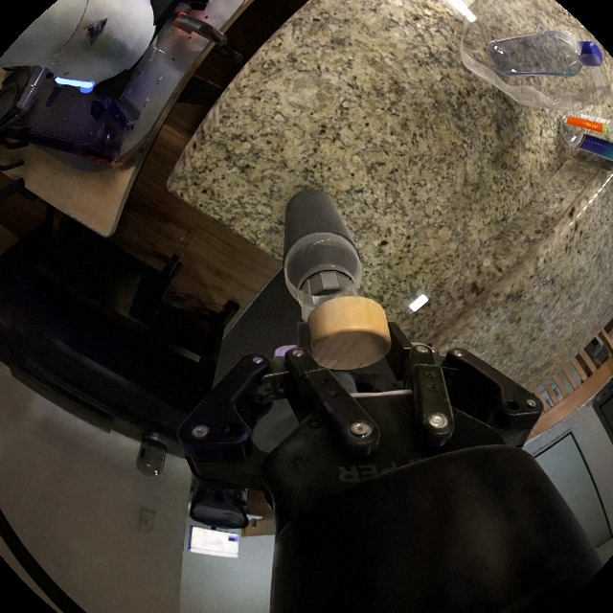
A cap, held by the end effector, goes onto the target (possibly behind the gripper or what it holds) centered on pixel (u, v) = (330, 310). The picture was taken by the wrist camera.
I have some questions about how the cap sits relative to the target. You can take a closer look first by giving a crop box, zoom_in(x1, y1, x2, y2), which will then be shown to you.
zoom_in(250, 220, 410, 380)
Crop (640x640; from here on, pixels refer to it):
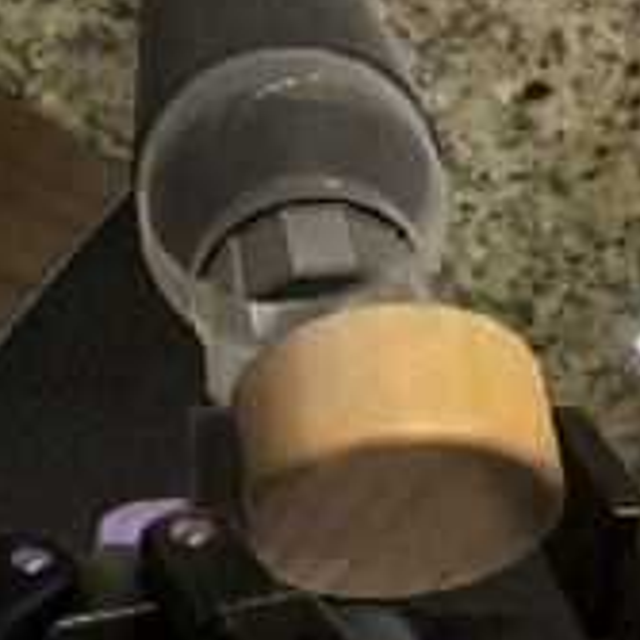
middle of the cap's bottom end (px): (385, 401)
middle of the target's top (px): (323, 362)
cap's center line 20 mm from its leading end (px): (399, 512)
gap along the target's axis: 23.8 mm
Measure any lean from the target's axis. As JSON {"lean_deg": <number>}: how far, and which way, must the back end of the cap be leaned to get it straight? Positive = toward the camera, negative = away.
{"lean_deg": 13}
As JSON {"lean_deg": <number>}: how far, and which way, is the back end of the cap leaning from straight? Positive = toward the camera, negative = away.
{"lean_deg": -13}
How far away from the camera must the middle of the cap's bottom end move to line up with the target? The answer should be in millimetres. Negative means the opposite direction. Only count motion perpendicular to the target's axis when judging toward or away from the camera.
+9.0
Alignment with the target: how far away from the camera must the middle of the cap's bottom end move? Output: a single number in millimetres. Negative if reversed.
+9.0
